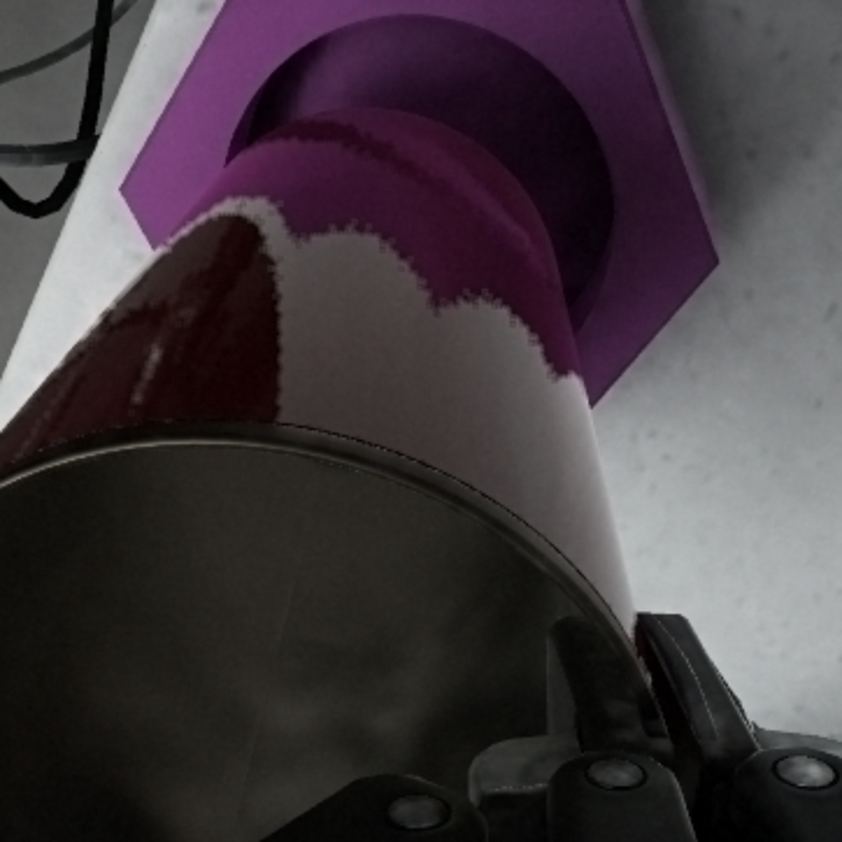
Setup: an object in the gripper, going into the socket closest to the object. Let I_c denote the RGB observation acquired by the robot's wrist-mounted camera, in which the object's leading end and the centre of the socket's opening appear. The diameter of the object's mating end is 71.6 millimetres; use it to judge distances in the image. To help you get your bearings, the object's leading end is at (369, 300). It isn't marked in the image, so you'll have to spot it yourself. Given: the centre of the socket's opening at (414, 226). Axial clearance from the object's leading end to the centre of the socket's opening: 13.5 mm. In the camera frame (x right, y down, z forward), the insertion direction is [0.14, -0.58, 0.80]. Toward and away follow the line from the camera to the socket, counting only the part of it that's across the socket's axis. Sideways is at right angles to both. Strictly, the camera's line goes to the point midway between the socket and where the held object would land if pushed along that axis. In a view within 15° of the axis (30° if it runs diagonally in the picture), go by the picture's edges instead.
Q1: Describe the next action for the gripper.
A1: Tilt the object's back end 3 degrees left, pivoting on its leading end. Shift the object 2.7 mm right and 11.0 mm toward the camera. Then guide it straight in.

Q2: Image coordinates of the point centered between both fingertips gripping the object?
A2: (614, 688)

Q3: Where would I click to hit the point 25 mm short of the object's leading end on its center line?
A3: (356, 356)

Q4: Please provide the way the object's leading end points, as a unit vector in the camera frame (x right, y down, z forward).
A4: [0.08, -0.58, 0.81]

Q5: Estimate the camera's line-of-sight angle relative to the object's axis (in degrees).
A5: 22 degrees

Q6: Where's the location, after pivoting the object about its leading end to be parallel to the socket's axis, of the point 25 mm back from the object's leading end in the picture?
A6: (347, 355)

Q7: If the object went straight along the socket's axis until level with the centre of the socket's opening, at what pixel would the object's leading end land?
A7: (380, 273)
